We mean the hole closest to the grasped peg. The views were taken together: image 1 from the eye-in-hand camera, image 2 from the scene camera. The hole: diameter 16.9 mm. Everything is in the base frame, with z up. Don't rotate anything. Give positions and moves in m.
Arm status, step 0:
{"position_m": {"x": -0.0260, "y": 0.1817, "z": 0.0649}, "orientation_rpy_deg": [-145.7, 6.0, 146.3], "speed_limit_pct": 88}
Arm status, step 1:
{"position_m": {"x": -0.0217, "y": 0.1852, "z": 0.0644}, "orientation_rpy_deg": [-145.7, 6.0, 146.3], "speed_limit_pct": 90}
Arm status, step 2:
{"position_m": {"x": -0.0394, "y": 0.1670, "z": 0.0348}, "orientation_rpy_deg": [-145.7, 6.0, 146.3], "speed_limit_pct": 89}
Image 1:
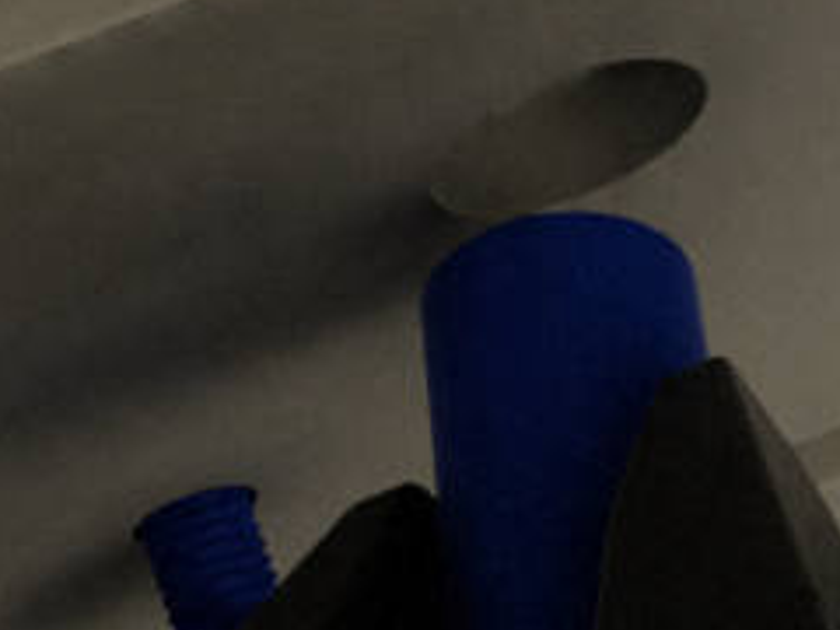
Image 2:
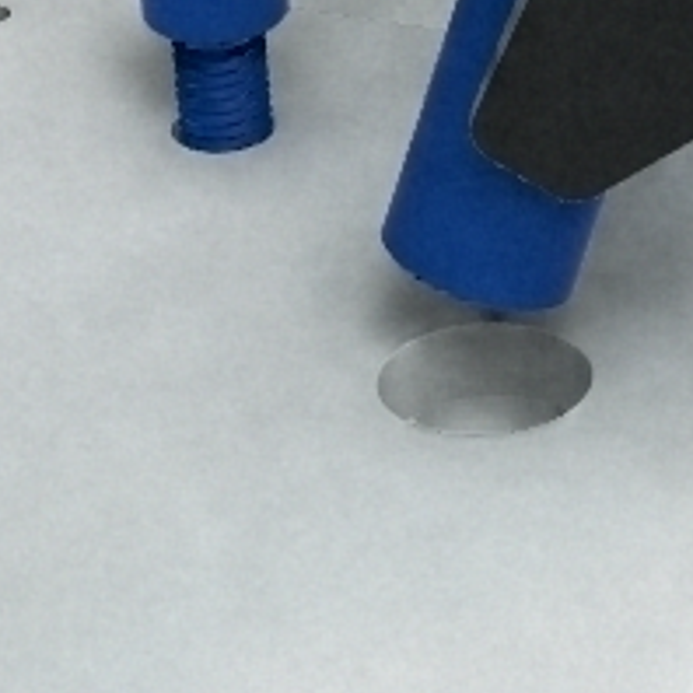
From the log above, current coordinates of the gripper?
{"x": -0.0394, "y": 0.1670, "z": 0.0348}

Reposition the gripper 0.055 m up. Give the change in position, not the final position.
{"x": 0.0000, "y": 0.0000, "z": 0.0550}

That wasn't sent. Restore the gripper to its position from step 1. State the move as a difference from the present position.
{"x": 0.0177, "y": 0.0182, "z": 0.0296}
